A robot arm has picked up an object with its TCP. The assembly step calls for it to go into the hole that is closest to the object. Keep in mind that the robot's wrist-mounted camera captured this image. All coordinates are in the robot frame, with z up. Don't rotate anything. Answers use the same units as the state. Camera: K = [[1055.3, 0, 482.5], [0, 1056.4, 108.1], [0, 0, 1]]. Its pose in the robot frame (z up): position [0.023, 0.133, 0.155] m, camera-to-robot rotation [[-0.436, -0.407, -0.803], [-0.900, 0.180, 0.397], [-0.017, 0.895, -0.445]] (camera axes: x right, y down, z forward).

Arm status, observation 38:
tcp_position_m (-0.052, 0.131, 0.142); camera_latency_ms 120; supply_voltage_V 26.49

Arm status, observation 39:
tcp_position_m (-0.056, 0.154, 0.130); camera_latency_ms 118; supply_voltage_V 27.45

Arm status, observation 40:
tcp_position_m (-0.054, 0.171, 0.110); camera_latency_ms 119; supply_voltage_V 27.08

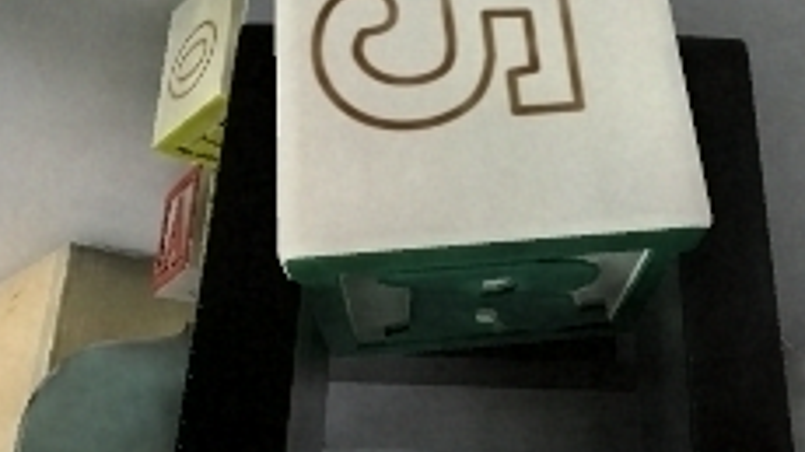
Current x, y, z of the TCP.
(-0.054, 0.171, 0.110)

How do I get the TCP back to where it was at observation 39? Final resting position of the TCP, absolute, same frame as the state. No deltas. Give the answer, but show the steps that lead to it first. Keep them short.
Now at (-0.054, 0.171, 0.110)
Move by (-0.002, -0.017, 0.020)
x: -0.054 - 0.002 = -0.056
y: 0.171 - 0.017 = 0.154
z: 0.110 + 0.020 = 0.130
So: (-0.056, 0.154, 0.130)
